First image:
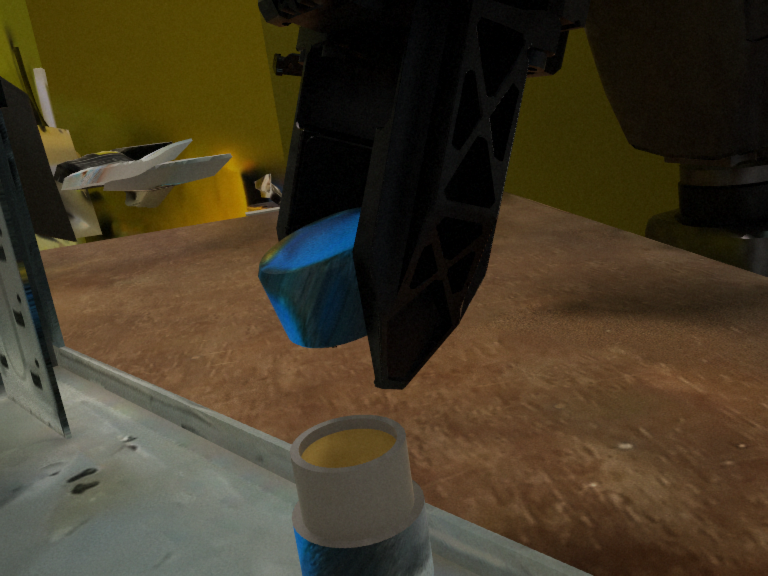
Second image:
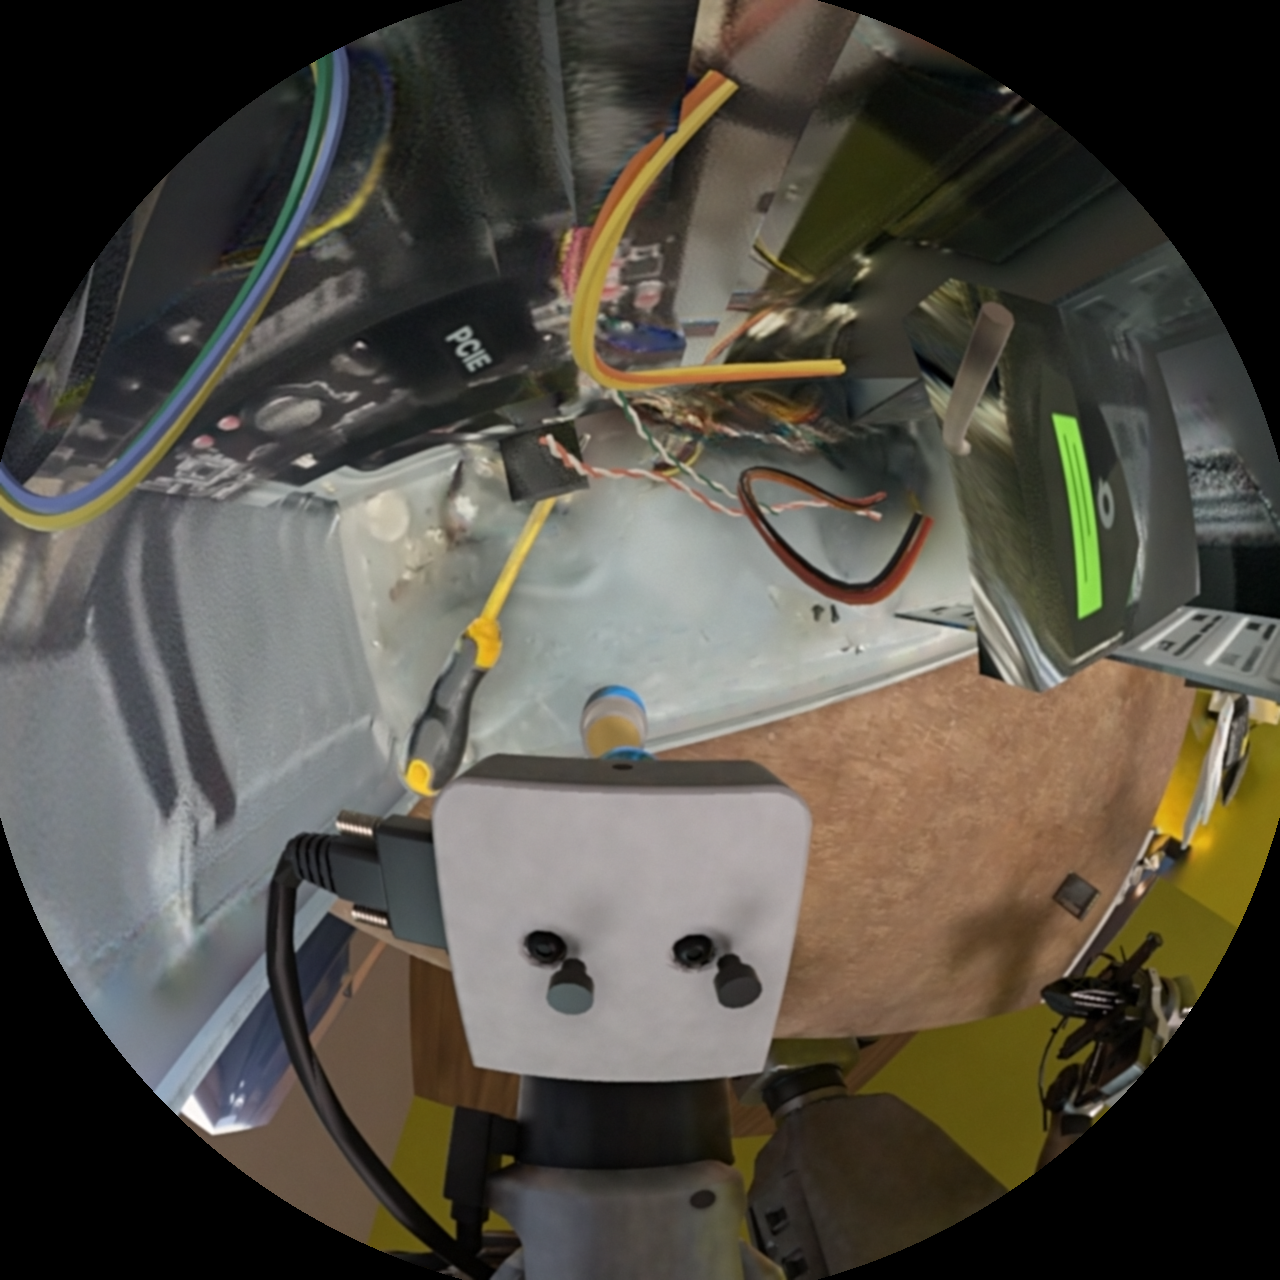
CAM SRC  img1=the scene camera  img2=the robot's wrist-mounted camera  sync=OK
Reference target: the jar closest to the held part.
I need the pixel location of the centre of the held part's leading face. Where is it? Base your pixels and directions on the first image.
(354, 308)

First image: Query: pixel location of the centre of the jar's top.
(347, 441)

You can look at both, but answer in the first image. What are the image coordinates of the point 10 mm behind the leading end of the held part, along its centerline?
(337, 271)

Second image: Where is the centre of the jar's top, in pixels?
(613, 741)

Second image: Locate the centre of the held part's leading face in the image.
(627, 790)

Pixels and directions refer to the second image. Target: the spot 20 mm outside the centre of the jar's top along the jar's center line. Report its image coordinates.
(613, 759)

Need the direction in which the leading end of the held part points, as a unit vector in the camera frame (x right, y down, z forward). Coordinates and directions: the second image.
[-0.04, 0.15, 0.99]

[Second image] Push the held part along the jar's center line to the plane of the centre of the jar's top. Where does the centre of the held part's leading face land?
(625, 761)

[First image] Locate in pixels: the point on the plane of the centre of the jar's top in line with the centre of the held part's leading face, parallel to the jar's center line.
(371, 420)

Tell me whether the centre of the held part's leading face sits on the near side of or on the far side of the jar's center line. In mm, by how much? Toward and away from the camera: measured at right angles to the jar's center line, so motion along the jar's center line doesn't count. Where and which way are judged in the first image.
8.6 mm to the far side

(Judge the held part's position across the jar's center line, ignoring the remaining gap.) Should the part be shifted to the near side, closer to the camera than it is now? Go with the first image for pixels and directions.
Yes

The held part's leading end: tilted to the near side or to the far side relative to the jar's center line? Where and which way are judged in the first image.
far side

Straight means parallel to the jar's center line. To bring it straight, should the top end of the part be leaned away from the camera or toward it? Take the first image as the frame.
Lean it 7.6 degrees away from the camera.

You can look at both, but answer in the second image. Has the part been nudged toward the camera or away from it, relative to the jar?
Away from it
